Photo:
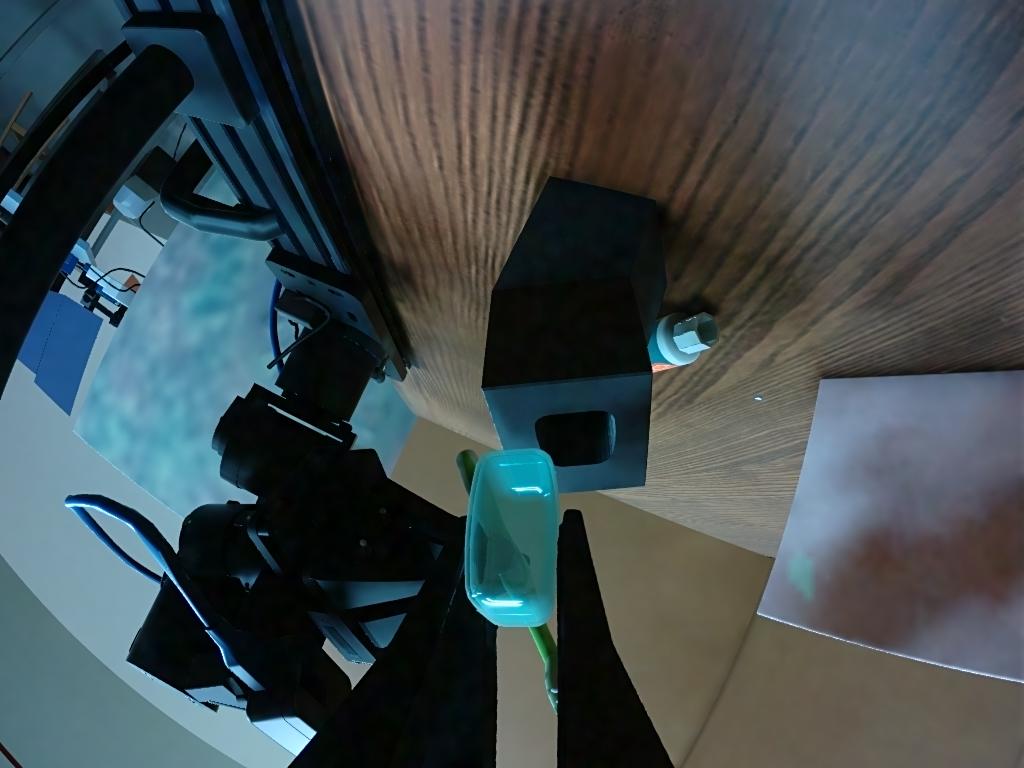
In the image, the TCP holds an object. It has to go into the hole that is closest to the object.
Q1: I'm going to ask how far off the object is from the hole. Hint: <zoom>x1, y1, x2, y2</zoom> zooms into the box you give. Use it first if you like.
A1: <zoom>290, 280, 710, 700</zoom>
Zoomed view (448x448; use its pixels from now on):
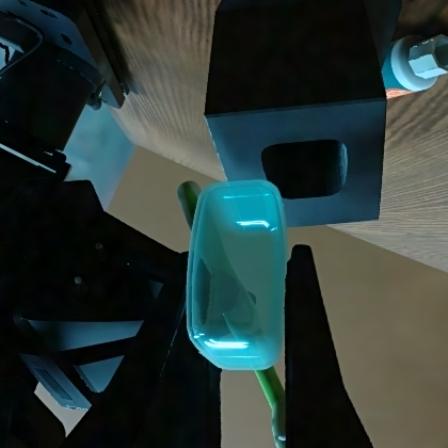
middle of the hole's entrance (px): [306, 171]
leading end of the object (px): [246, 202]
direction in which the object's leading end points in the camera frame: [0.05, -0.72, 0.69]
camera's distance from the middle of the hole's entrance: 12.4 cm
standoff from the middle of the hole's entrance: 11 mm
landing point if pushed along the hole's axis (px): [247, 162]
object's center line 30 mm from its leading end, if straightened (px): [241, 332]
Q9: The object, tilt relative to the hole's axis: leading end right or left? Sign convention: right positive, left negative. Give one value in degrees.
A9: 1
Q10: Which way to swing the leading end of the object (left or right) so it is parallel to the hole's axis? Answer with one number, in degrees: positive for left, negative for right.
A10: 1
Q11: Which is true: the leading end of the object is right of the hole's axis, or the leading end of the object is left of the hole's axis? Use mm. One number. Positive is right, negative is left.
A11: -14
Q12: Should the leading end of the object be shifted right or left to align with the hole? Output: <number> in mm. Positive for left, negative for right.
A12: -14
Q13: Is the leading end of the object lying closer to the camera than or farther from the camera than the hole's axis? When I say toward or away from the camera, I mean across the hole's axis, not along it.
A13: closer
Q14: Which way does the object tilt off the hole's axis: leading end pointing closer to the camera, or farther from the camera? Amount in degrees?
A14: farther, 1 degree
